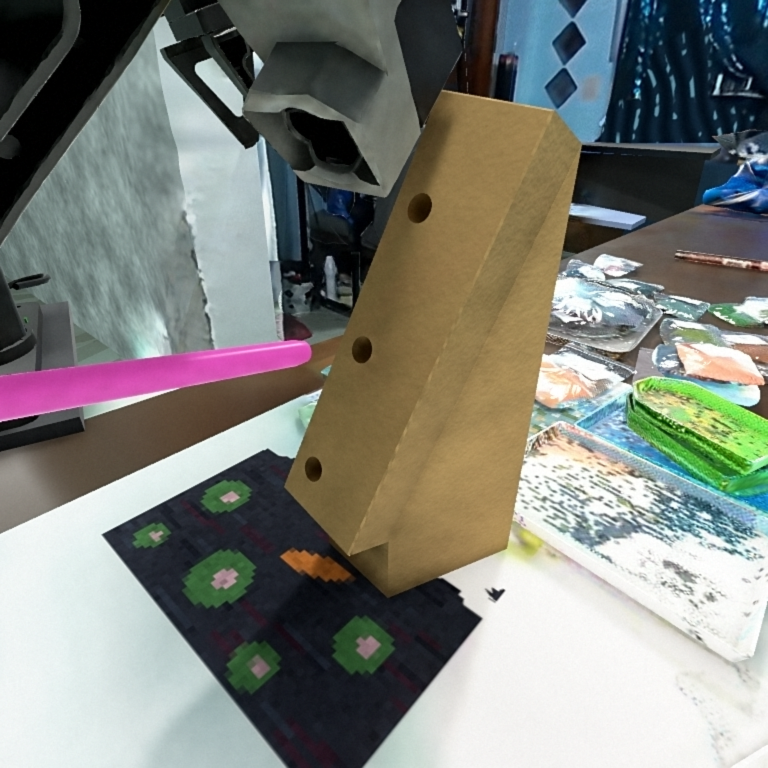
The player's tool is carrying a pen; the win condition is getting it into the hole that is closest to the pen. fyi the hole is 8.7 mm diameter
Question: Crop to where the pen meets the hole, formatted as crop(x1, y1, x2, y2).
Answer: crop(230, 250, 430, 450)
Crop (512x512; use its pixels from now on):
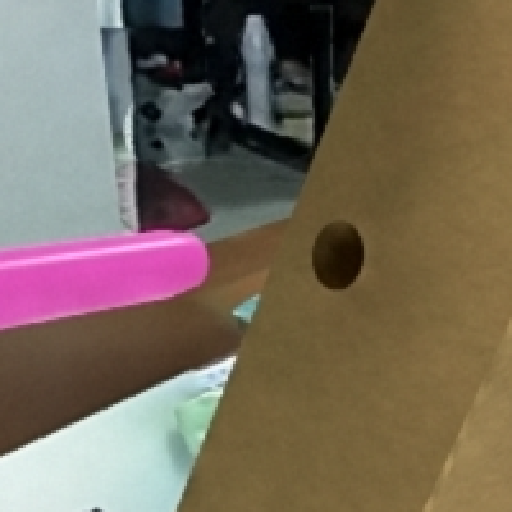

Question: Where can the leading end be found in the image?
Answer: (187, 260)

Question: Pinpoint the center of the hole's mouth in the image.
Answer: (337, 255)

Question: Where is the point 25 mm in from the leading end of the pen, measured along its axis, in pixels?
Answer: (8, 288)

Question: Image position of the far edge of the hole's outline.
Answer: (312, 253)

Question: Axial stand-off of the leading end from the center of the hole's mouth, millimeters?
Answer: 24.0 mm

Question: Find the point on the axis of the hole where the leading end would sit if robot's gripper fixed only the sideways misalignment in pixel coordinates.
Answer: (191, 238)

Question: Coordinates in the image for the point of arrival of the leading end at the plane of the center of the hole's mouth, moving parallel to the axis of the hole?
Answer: (334, 274)

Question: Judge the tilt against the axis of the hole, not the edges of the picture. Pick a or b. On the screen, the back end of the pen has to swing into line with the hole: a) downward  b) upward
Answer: b

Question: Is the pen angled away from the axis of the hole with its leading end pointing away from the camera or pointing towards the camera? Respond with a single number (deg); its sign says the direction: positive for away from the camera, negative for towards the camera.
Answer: 8

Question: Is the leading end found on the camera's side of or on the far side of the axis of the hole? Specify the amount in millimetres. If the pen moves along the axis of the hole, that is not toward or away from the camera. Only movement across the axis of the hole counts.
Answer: Far side, 0.2 mm
